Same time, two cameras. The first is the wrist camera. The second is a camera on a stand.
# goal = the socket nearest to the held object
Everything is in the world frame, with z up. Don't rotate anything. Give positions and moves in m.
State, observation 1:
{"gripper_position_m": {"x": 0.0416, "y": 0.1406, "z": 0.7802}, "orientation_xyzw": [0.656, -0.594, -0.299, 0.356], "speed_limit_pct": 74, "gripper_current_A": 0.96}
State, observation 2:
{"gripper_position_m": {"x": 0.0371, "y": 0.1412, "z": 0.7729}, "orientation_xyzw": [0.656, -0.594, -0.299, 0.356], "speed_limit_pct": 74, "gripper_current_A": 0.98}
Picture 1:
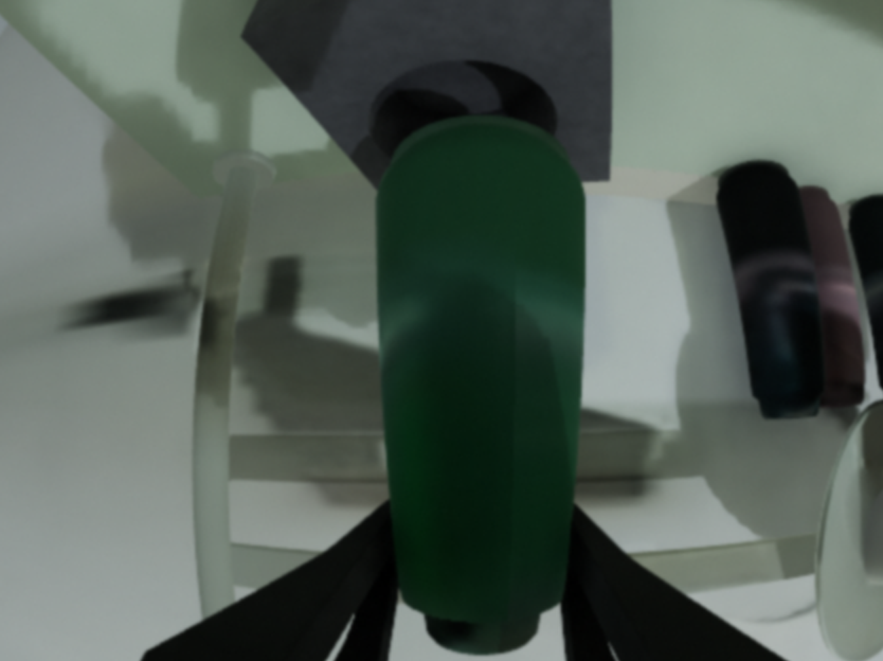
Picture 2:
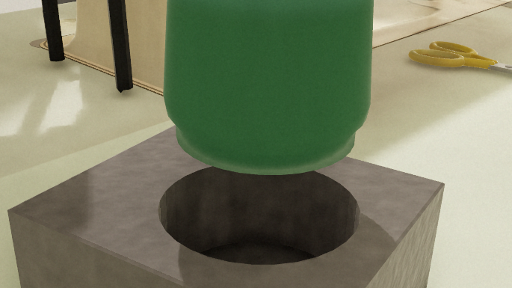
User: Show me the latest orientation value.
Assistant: [0.656, -0.594, -0.299, 0.356]
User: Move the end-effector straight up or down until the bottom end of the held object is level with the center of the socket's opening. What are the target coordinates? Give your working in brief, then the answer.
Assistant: Now at {"x": 0.0371, "y": 0.1412, "z": 0.7729}
Move by {"x": 0.0000, "y": 0.0000, "z": -0.0195}
x: 0.0371 + 0.0000 = 0.0371
y: 0.1412 + 0.0000 = 0.1412
z: 0.7729 - 0.0195 = 0.7534
=> {"x": 0.0371, "y": 0.1412, "z": 0.7534}
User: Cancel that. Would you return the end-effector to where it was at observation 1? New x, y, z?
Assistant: {"x": 0.0416, "y": 0.1406, "z": 0.7802}
